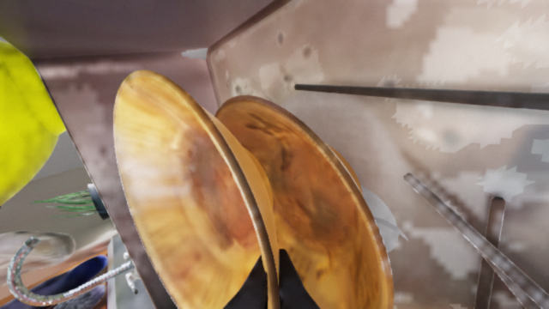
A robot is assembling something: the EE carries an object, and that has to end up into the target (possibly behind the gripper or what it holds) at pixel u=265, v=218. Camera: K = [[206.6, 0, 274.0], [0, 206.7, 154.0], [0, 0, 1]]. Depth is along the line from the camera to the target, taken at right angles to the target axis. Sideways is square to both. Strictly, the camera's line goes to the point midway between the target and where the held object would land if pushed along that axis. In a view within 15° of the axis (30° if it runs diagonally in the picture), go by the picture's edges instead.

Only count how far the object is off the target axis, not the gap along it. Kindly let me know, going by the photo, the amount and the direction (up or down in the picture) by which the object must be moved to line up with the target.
Down, 33.3 mm
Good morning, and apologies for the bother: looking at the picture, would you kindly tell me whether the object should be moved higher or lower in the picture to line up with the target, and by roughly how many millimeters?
Lower, by 33.3 mm
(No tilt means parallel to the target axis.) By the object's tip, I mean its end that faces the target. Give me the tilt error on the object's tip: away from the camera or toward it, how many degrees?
Away from the camera, 13°
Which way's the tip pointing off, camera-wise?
Away from the camera.
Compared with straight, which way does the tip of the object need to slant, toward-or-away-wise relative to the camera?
Toward the camera
